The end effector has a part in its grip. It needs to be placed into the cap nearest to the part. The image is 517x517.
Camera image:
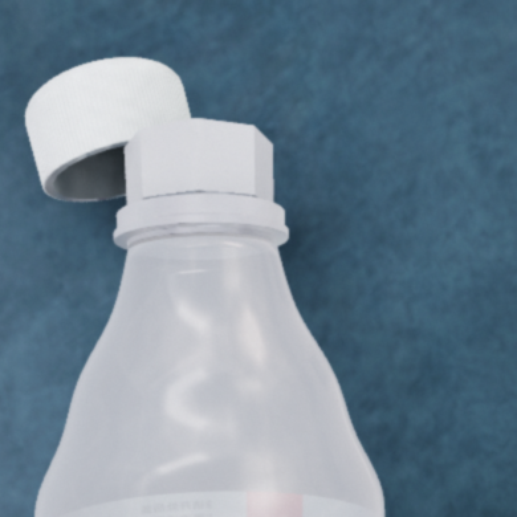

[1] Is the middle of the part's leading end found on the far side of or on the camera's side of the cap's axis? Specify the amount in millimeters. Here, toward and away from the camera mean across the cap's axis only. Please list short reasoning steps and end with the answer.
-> Leading end at (198, 145), cap at (122, 172)
Gap along the axis ≈ 3.0 mm
Pushed straight in, it lands at (194, 127)
Its miss has a component of 24.7 px towards the camera
Scale that way ≈ 1.85 px/mm
Offset = 24.7 / 1.85 = 13.4 mm
So: camera's side, 13.4 mm
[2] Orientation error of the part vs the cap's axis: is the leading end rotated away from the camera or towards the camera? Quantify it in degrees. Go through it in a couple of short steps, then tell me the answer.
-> If it were straight, the part would be seen about 73° from end-on
It's seen about 73° from end-on
Its tail end leans 73 - 73 = 0°
So: 0°
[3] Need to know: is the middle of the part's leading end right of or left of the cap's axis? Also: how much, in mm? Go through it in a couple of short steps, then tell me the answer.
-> Leading end at (198, 145), cap at (122, 172)
Gap along the axis ≈ 3.0 mm
Pushed straight in, it lands at (194, 127)
Its miss has a component of 80.7 px right
Scale that way ≈ 5.32 px/mm
Offset = 80.7 / 5.32 = 15.2 mm
So: right, 15.2 mm
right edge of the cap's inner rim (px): (190, 154)
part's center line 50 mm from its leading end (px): (206, 426)
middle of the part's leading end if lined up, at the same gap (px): (126, 188)
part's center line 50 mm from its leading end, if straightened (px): (263, 418)
